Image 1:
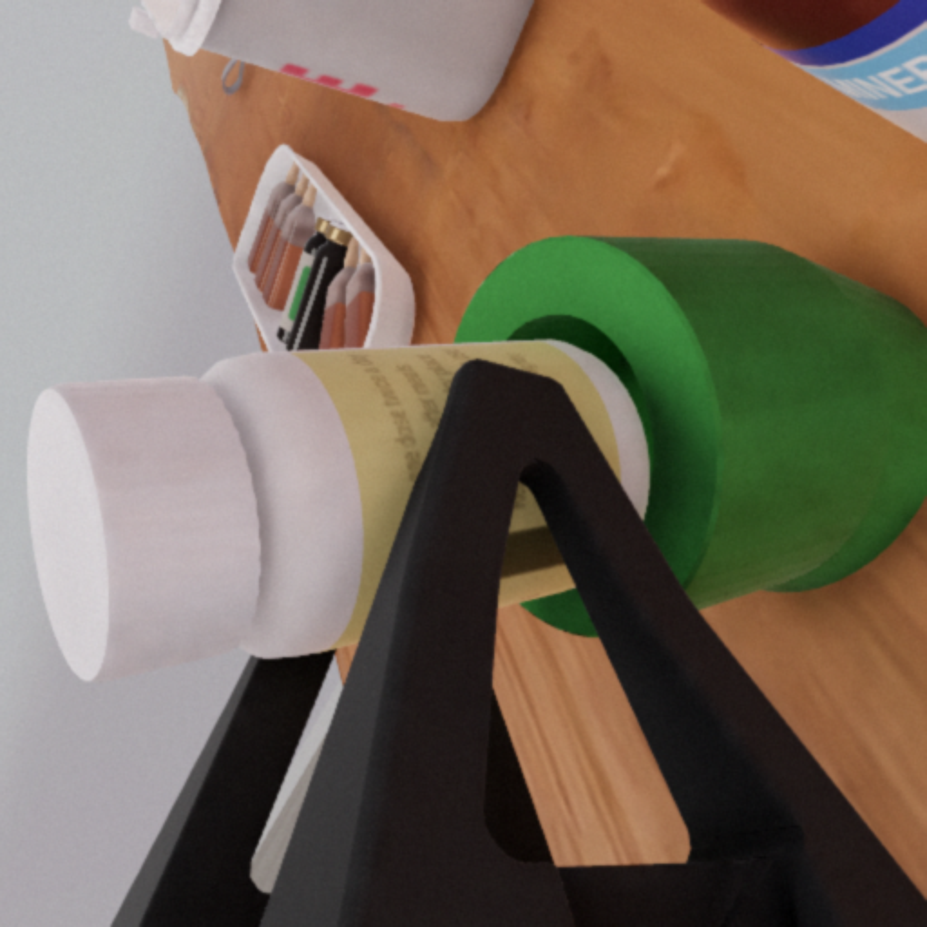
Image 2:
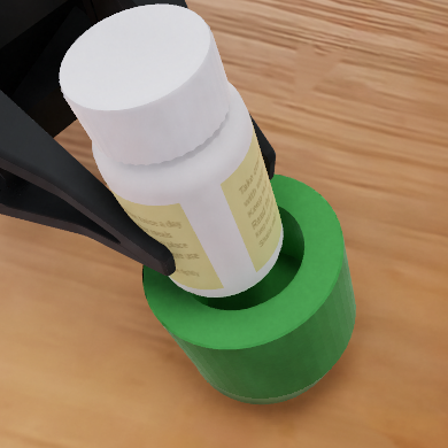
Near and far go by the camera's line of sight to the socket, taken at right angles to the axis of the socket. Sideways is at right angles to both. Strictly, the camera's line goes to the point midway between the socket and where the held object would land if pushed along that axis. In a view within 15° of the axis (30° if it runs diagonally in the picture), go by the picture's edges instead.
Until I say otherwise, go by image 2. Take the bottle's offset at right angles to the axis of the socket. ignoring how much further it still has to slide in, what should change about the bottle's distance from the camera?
make it closer
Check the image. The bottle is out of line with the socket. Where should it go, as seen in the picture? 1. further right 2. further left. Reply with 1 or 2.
1
